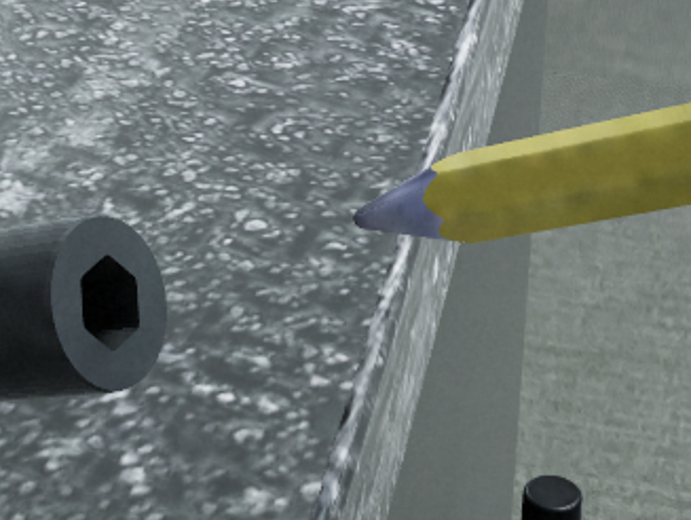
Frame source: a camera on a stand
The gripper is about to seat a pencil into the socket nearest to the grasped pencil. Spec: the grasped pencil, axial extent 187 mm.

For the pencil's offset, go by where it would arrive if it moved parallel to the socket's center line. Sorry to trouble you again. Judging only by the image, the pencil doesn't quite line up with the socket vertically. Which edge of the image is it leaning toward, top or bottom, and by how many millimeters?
Top, 4.7 mm
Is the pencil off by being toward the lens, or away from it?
Away from the lens, 4.4 mm.
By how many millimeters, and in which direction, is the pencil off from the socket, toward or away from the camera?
4.4 mm away from the camera
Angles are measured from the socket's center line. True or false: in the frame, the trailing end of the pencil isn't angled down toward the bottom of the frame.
True
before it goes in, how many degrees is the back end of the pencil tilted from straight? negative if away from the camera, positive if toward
+5°
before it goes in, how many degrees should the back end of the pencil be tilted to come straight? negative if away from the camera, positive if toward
-5°
